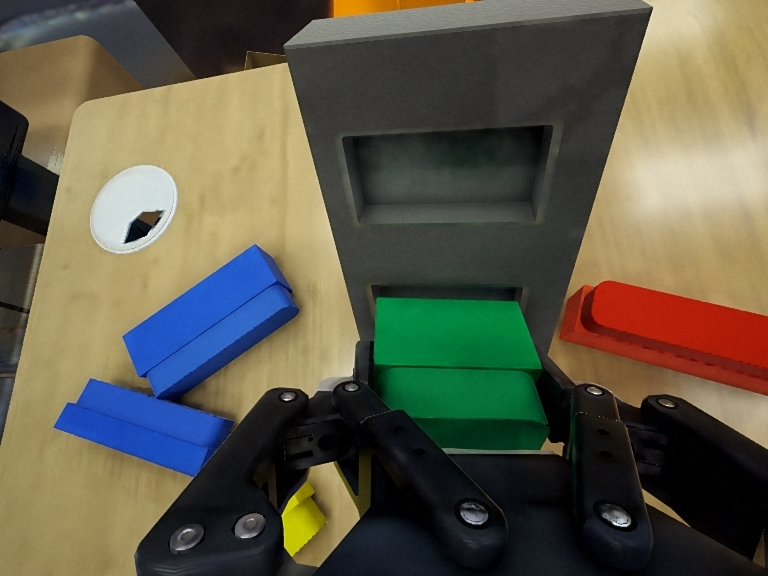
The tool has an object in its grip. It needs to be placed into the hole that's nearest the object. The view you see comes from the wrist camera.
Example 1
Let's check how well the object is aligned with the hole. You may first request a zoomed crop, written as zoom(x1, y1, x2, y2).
zoom(270, 170, 590, 490)
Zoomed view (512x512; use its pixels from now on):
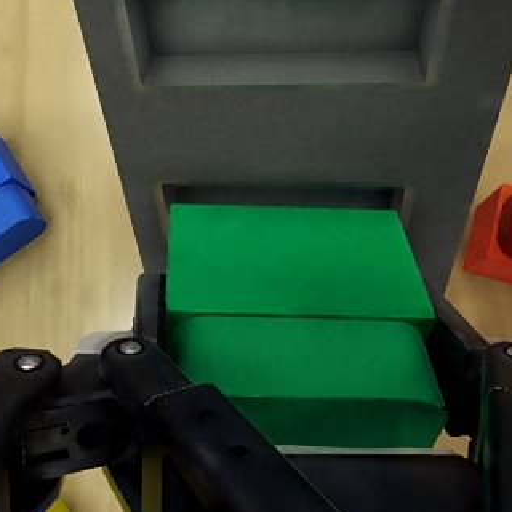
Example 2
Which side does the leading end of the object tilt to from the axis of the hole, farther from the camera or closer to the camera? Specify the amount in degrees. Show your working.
If it were straight, the object would be seen about 50° from end-on
It's seen about 45° from end-on
Its rear end leans 50 - 45 = 5° closer to the camera, so its leading end points farther from the camera
Answer: 5 deg farther
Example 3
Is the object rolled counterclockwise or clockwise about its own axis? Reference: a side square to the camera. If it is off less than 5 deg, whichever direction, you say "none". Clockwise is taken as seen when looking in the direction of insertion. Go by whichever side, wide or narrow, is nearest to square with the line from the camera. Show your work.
Across its leading end, its midline runs from [169, 243] to [384, 249]
Square to the camera, that would run from [172, 260] to [387, 232]
So it's rolled about 13° clockwise
Answer: Clockwise
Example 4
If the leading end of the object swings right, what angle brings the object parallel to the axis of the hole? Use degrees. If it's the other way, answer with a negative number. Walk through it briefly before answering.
Leading end at [277, 246]
50 mm back along its center line: [299, 399]
If it were straight, that would be at [269, 409]
The difference has a component of 28.6 px right
At about 4.36 px/mm, that's 28.6 / 4.36 = 6.6 mm
Its rear end leans asin(6.6 / 50) = 8° that way, so its leading end points left
Answer: 8
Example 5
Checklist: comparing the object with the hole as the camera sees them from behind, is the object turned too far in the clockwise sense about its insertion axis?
Yes
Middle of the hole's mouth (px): [279, 227]
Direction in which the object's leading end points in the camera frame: [0.02, -0.63, 0.77]
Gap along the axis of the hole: 7.1 mm
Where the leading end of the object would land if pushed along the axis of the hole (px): [277, 228]
